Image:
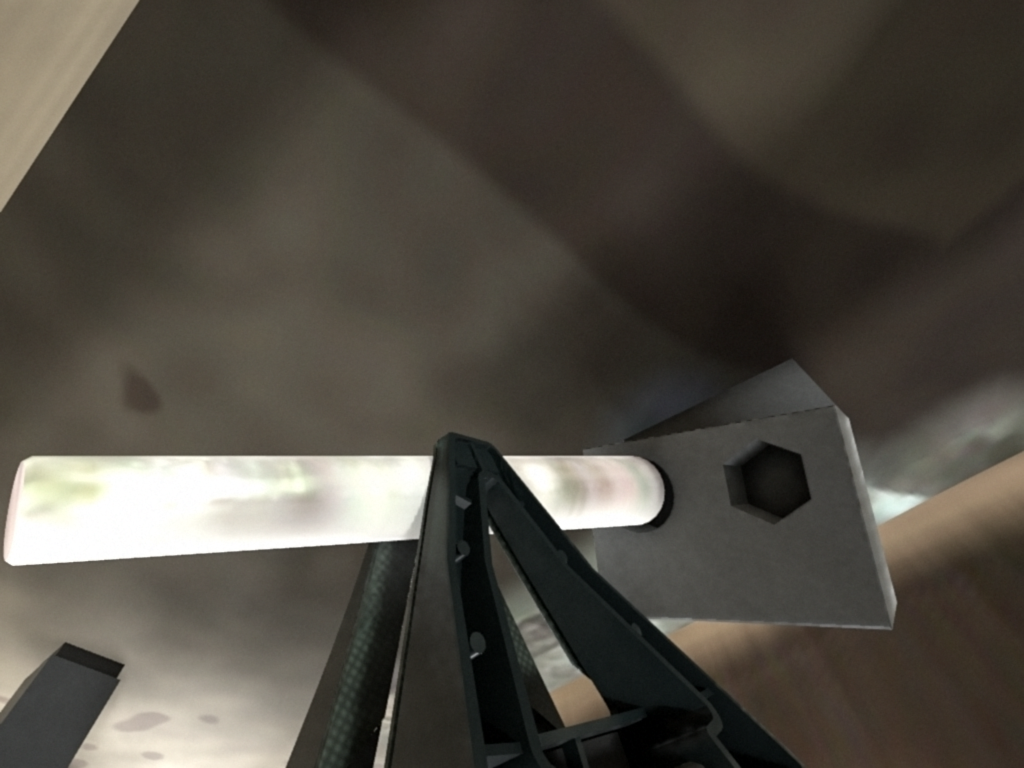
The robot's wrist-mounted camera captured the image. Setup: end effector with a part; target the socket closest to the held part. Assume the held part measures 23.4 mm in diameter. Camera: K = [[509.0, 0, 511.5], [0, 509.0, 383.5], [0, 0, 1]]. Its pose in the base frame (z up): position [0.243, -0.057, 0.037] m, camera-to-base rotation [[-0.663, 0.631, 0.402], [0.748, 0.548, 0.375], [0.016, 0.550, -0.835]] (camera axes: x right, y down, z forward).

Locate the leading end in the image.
(633, 490)

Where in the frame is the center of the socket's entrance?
(637, 494)

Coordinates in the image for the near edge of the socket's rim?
(674, 493)

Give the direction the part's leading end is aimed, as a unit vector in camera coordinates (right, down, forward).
[0.66, 0.14, 0.74]

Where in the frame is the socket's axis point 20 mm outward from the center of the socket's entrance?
(611, 495)

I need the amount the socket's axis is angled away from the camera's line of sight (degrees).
24 degrees

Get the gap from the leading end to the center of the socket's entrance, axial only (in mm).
2.5 mm

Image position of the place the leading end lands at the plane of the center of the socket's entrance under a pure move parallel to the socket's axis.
(636, 490)

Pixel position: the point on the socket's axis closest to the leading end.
(634, 494)

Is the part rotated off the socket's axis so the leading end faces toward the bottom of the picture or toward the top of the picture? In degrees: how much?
0 degrees

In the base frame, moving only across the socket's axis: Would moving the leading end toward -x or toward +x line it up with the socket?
+x

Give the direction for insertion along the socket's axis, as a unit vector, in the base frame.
[0.00, 0.83, -0.55]

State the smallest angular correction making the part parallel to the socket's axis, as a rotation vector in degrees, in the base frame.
[-2, -2, -2]

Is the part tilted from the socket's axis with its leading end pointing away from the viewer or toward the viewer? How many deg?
Toward, 3 degrees

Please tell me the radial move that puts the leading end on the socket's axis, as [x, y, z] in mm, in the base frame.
[0.6, 0.8, 1.2]
